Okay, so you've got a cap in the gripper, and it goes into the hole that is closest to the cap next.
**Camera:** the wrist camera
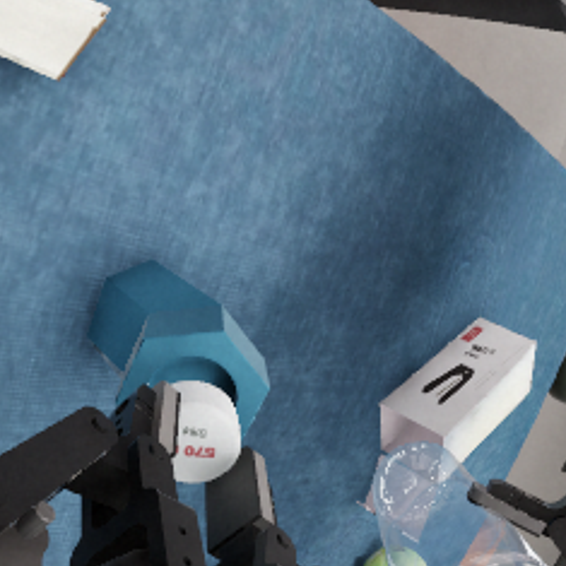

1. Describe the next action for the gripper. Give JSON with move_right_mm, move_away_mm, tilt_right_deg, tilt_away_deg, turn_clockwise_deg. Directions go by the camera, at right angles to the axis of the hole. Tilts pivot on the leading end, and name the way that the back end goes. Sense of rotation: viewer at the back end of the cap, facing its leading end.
{"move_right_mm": -0.2, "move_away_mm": 1.9, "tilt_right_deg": -1, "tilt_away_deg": -2, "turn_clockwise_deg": 0}
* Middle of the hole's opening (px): (191, 397)
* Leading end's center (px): (191, 420)
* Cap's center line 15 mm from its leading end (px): (191, 443)
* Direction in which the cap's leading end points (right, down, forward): [-0.06, -0.25, 0.97]
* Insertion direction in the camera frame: [-0.04, -0.22, 0.97]
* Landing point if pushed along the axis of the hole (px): (192, 392)
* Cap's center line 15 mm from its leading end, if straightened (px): (190, 442)
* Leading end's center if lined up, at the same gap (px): (190, 424)
